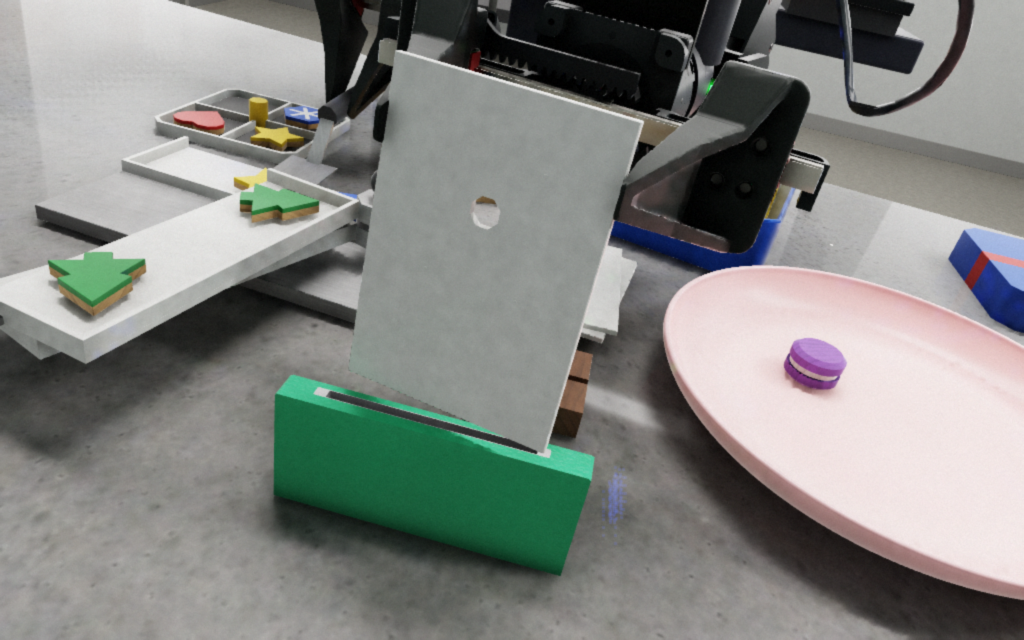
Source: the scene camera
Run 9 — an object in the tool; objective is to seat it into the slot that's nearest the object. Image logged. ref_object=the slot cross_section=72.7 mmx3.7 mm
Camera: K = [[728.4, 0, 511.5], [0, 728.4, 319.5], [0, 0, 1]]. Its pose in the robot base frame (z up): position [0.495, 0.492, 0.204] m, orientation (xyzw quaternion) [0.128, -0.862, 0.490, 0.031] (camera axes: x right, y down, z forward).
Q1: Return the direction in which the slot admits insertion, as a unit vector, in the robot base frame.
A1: [0.00, 0.00, -1.00]
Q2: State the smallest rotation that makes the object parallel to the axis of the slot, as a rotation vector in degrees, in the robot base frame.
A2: [-7, 1, 0]
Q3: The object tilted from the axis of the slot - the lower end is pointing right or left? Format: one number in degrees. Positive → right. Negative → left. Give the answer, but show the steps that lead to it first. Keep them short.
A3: Lower end at (443, 408)
50 mm back along its center line: (474, 268)
If it were straight, that would be at (466, 275)
The difference has a component of 7.3 px right
At about 3.41 px/mm, that's 7.3 / 3.41 = 2.1 mm
Its upper end leans asin(2.1 / 50) = 2° that way, so its lower end points left
Answer: -2
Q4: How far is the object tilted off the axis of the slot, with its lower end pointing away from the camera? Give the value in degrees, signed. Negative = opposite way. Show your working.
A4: Lower end at (443, 408)
50 mm back along its center line: (474, 268)
If it were straight, that would be at (466, 275)
The difference has a component of 8.7 px away from the camera
At about 1.61 px/mm, that's 8.7 / 1.61 = 5.4 mm
Its upper end leans asin(5.4 / 50) = 6° that way, so its lower end points toward the camera
Answer: -6
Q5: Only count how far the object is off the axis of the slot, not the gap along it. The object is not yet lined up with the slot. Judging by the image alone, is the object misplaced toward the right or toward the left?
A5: Toward the right
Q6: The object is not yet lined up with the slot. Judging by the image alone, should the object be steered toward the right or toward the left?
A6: Toward the left
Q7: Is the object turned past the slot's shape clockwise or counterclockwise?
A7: clockwise
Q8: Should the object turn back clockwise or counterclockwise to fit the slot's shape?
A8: counterclockwise
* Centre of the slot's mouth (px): (431, 421)
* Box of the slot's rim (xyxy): [325, 390, 538, 454]
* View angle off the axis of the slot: 50°
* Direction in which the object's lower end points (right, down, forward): [-0.22, 0.88, 0.42]
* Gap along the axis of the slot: 7.0 mm
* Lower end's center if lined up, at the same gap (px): (434, 405)
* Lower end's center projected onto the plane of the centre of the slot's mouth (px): (441, 425)
